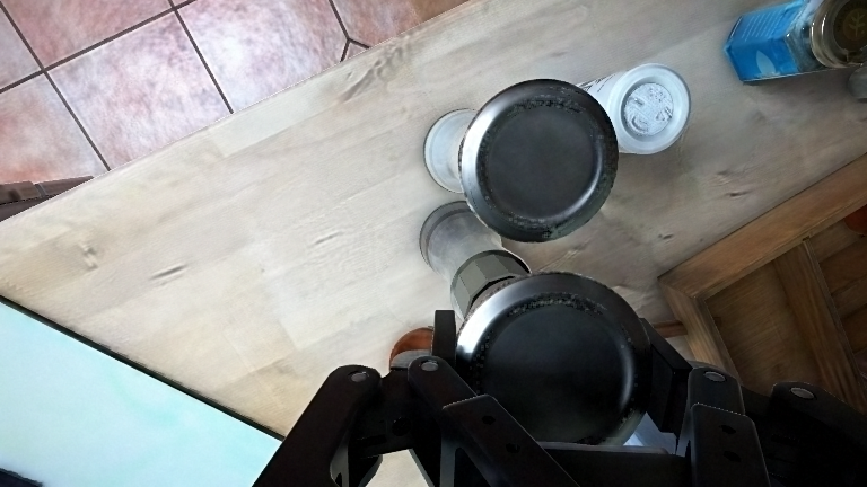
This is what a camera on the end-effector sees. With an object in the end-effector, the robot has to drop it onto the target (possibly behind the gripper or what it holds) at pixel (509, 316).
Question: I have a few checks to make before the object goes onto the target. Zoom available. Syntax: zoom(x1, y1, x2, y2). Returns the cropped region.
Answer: zoom(410, 207, 690, 487)
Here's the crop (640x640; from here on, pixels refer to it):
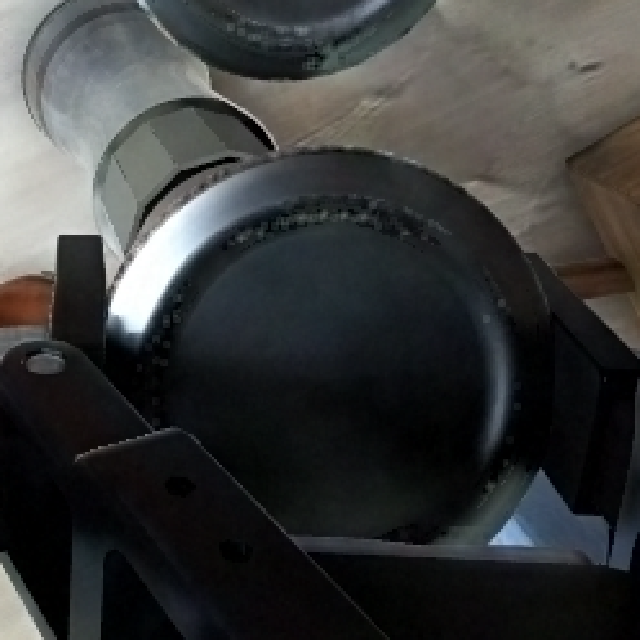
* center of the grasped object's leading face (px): (250, 285)
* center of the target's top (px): (226, 248)
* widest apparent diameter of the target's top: 204 px
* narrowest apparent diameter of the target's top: 183 px
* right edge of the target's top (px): (326, 244)
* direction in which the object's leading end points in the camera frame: [0.01, -0.03, 1.00]
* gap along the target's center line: 17.2 mm
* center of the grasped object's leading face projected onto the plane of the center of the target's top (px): (227, 251)
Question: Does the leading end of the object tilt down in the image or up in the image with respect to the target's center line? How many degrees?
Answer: down, 12°
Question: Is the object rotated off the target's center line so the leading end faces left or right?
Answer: right
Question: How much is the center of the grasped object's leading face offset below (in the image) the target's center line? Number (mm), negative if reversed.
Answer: +0.7
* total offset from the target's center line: 0.7 mm
